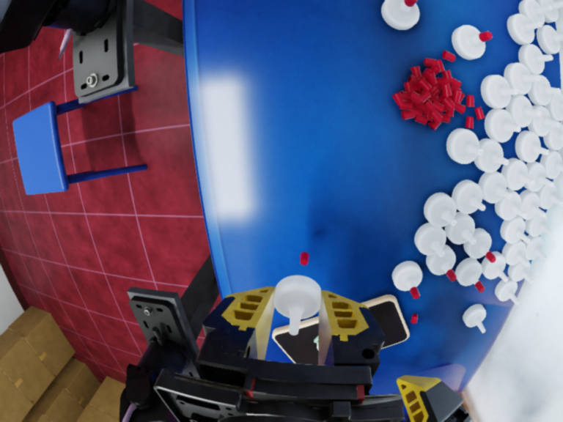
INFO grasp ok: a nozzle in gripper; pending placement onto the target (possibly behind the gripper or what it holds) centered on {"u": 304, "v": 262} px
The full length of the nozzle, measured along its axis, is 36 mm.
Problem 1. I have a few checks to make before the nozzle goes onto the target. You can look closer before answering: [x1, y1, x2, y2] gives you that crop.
[240, 230, 340, 330]
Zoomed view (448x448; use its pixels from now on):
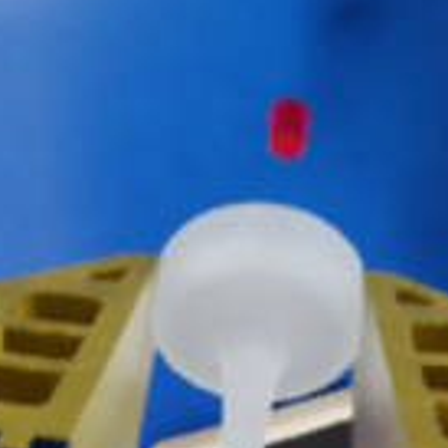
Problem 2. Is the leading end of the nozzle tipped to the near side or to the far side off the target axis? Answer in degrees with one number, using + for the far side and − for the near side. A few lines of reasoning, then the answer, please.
Leading end at (261, 282)
30 mm back along its center line: (244, 429)
If it were straight, that would be at (245, 420)
The difference has a component of 9.8 px to the far side
At about 5.07 px/mm, that's 9.8 / 5.07 = 1.9 mm
Its tail end leans asin(1.9 / 30) = 4° that way, so its leading end points to the near side
So: -4
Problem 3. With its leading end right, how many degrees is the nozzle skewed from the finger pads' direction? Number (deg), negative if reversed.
1
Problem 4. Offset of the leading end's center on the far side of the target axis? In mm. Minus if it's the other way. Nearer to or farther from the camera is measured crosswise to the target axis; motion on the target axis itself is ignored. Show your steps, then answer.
Leading end at (261, 282), target at (287, 145)
Gap along the axis ≈ 46.7 mm
Pushed straight on, it lands at (278, 125)
Its miss has a component of 19.3 px to the near side
Scale that way ≈ 4.52 px/mm
Offset = 19.3 / 4.52 = 4.3 mm
So: -4.3
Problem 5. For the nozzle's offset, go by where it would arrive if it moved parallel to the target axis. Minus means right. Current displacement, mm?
2.0 mm
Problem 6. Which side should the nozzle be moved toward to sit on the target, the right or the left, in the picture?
right
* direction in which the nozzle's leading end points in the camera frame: [0.12, -0.42, 0.90]
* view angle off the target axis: 32 degrees
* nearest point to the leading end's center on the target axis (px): (271, 305)
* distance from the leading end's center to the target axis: 4.7 mm
